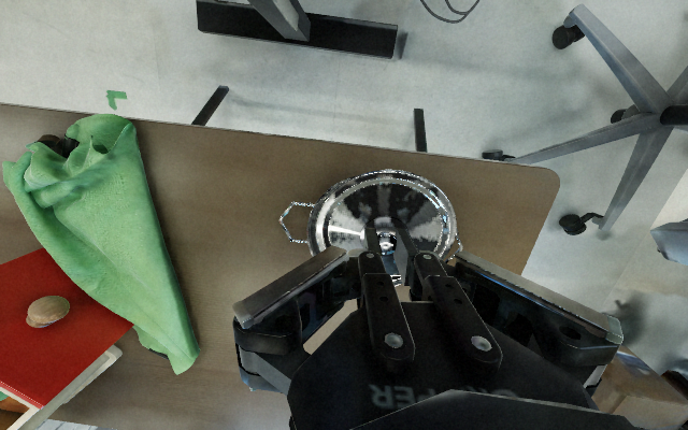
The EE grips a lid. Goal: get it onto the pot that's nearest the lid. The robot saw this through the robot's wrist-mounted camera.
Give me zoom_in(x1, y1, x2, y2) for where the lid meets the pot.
zoom_in(280, 90, 560, 370)
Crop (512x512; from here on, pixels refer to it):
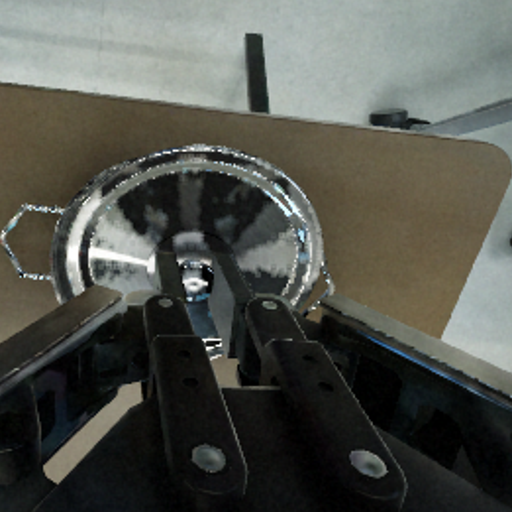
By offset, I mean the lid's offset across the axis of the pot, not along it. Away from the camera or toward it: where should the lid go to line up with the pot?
Away from it
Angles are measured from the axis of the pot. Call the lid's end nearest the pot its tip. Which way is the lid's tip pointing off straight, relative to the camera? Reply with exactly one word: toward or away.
toward
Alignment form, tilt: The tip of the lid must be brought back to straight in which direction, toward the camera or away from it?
The tip must be brought back 9° away from the camera.
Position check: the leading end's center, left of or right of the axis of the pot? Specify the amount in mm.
right, 10 mm
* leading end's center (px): [190, 264]
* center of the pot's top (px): [165, 270]
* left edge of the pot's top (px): [51, 283]
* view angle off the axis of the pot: 27°
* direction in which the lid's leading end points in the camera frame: [0.07, -0.51, 0.86]
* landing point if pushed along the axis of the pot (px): [188, 253]
